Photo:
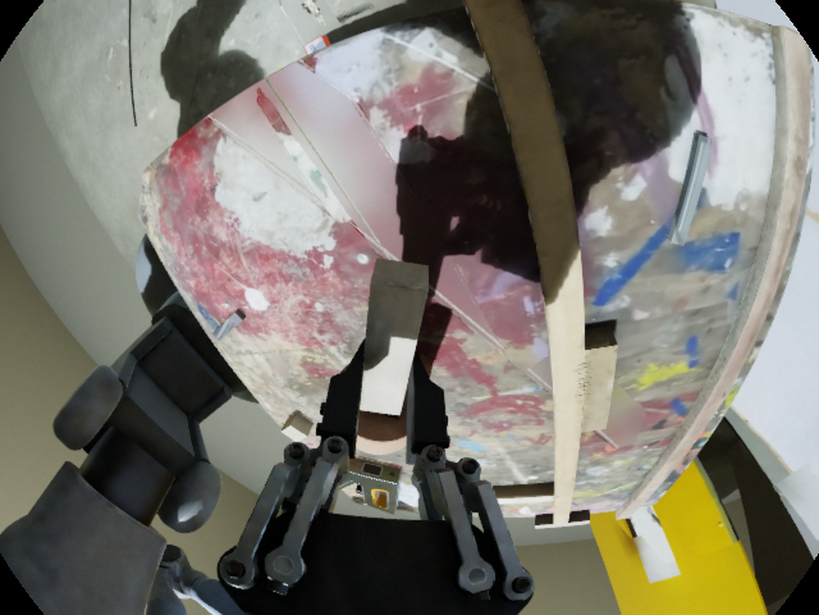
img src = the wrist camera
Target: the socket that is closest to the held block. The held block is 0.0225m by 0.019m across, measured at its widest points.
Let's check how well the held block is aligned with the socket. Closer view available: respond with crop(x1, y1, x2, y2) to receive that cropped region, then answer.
crop(290, 290, 480, 480)
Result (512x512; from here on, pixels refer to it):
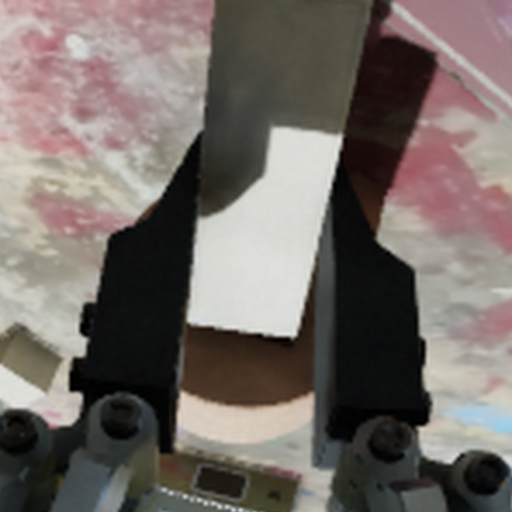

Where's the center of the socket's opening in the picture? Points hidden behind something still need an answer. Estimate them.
(246, 283)

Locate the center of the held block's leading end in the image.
(246, 295)

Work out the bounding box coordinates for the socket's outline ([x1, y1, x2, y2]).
[170, 220, 319, 349]

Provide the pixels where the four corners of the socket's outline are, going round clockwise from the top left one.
(202, 220), (319, 253), (292, 349), (170, 313)

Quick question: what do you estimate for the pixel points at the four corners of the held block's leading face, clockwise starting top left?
(199, 254), (301, 268), (296, 338), (187, 323)

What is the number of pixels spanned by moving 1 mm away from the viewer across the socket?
4.2

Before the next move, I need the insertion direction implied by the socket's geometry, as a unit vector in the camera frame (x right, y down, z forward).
[-0.13, 0.60, 0.79]

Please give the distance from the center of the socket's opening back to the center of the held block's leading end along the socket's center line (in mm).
4.1 mm

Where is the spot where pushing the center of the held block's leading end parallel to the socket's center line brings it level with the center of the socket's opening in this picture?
(245, 302)

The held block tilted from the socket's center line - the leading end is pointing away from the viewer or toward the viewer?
Toward

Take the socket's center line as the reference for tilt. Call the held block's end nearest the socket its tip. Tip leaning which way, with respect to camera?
Toward the camera.

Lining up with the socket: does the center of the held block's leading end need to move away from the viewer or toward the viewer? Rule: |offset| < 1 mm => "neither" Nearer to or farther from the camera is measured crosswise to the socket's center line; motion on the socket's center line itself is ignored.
Away

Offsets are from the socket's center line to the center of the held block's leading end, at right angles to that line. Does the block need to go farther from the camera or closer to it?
Farther from the camera, by 4.5 mm.

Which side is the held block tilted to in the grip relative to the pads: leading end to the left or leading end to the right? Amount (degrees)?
0°

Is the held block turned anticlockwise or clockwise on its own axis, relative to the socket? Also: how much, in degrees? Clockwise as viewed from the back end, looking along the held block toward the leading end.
Anticlockwise, 9°

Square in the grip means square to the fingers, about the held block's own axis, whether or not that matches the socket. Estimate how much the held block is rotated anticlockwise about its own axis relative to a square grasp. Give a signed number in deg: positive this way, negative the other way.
-3
